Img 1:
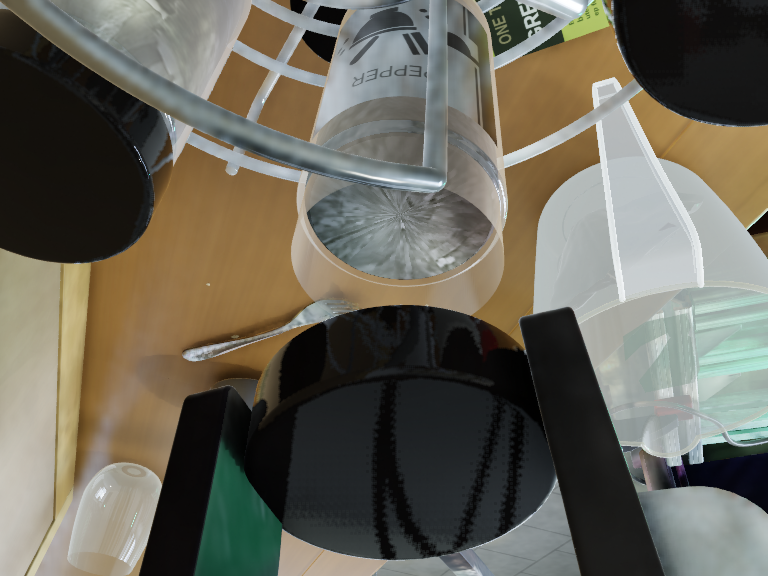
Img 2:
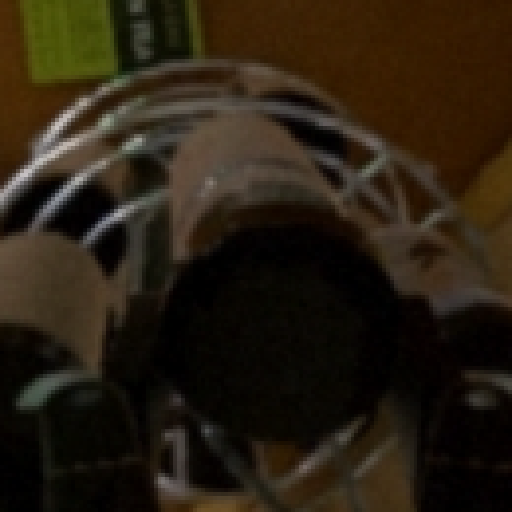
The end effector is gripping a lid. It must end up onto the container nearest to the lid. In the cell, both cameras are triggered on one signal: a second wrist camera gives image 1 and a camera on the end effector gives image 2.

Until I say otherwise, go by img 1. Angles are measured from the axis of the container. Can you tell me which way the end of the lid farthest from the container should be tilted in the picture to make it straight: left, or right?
Left
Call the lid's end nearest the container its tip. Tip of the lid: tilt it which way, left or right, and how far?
5° to the right
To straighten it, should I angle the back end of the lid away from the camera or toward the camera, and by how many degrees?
Away from the camera, 7 degrees
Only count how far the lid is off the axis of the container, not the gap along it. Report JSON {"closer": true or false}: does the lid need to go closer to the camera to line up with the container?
{"closer": true}
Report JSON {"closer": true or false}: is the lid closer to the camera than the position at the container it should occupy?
{"closer": false}
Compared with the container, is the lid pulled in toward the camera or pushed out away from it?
Pushed out
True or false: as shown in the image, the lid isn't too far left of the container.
True
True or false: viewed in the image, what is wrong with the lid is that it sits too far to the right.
True
